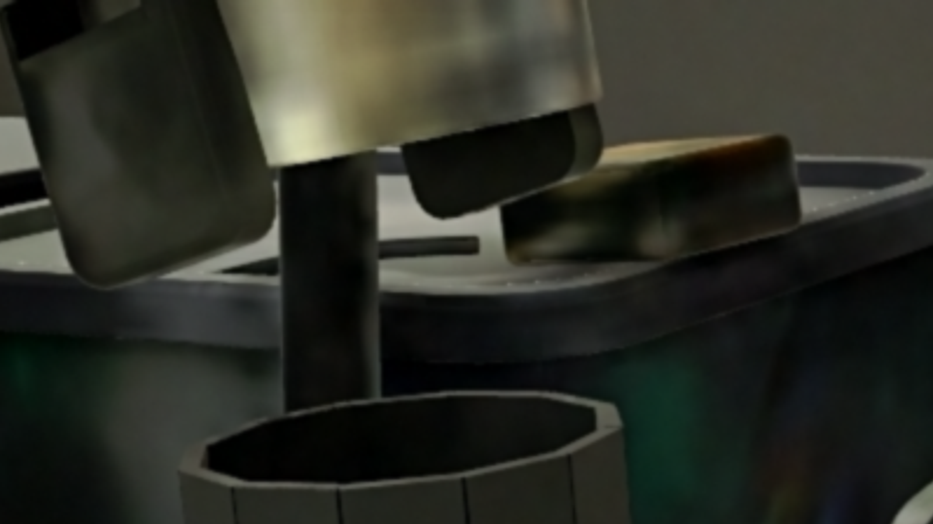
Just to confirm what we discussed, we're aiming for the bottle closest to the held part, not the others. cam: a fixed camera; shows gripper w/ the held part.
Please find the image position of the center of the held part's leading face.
(348, 147)
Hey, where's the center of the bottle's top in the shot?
(400, 434)
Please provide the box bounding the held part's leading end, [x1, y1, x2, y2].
[93, 99, 603, 197]
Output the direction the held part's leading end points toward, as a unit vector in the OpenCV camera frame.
[0.19, 0.98, 0.12]
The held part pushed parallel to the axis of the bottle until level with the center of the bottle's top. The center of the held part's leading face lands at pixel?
(376, 433)
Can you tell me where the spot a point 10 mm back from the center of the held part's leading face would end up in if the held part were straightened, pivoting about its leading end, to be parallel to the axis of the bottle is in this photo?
(338, 43)
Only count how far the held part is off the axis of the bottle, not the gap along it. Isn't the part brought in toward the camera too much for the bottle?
No
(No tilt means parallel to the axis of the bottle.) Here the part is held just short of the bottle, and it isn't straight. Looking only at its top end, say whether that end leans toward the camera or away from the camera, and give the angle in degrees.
Away from the camera, 4°
